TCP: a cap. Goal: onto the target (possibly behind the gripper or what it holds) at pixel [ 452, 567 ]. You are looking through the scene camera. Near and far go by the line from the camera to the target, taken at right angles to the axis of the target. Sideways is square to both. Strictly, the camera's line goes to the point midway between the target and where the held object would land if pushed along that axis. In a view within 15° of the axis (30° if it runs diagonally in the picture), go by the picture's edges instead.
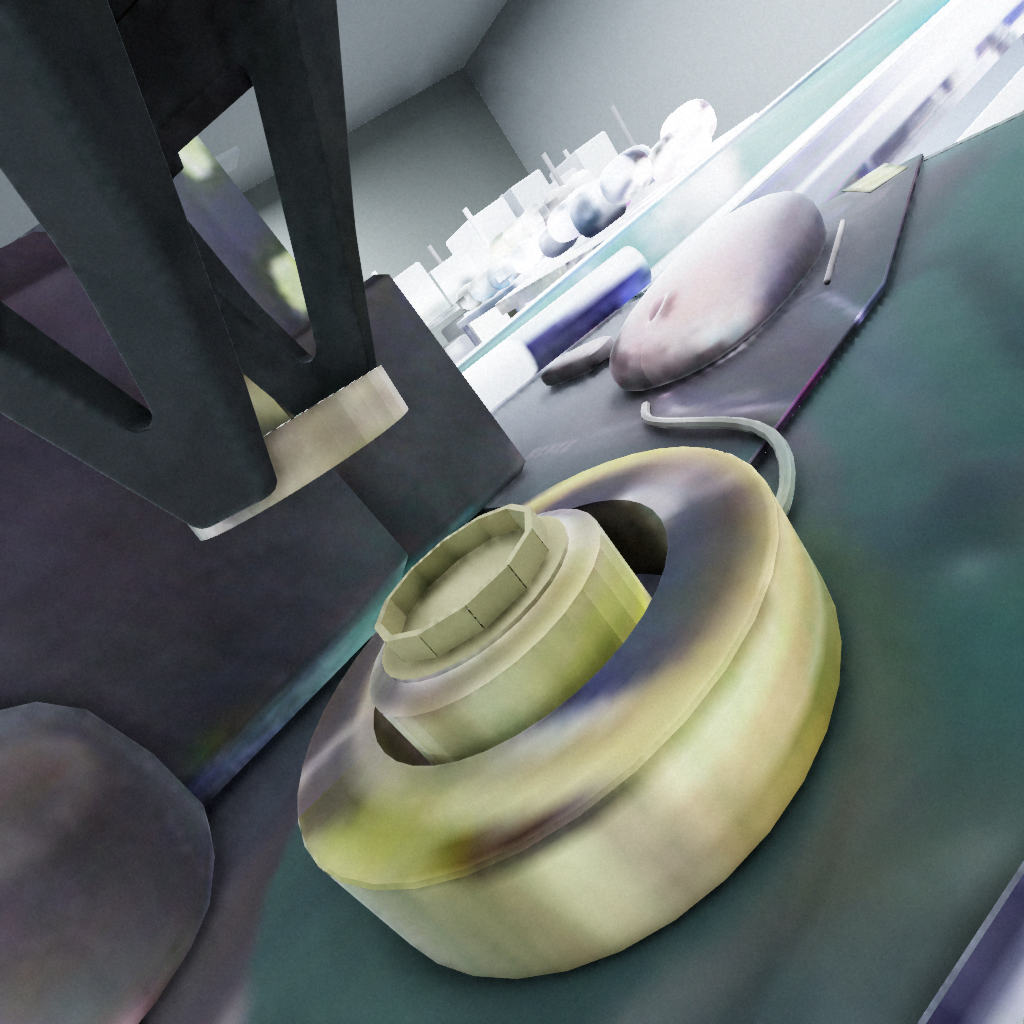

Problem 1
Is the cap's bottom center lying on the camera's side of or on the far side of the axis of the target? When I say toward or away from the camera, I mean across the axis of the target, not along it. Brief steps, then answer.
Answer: Bottom at (307, 469), target at (452, 567)
Gap along the axis ≈ 27.6 mm
Pushed straight on, it lands at (410, 586)
Its miss has a component of 13.5 px away from the camera
Scale that way ≈ 1.76 px/mm
Offset = 13.5 / 1.76 = 7.7 mm
=> Far side

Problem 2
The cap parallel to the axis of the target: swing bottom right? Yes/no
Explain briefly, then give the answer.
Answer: Bottom at (307, 469)
10 mm back along its center line: (271, 419)
If it were straight, that would be at (266, 422)
The difference has a component of 6.5 px right
At about 6.21 px/mm, that's 6.5 / 6.21 = 1.0 mm
Its top leans asin(1.0 / 10) = 6° that way, so its bottom points left
=> Yes

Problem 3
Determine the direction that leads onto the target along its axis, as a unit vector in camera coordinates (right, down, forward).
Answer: [0.58, 0.75, 0.32]

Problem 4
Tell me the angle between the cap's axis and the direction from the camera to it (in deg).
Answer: 85 degrees

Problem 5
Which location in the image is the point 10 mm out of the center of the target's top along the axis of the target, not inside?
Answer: (416, 524)

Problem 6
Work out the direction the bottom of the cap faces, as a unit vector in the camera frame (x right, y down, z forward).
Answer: [0.49, 0.81, 0.30]

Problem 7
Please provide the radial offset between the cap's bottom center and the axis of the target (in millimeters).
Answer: 10.9 mm
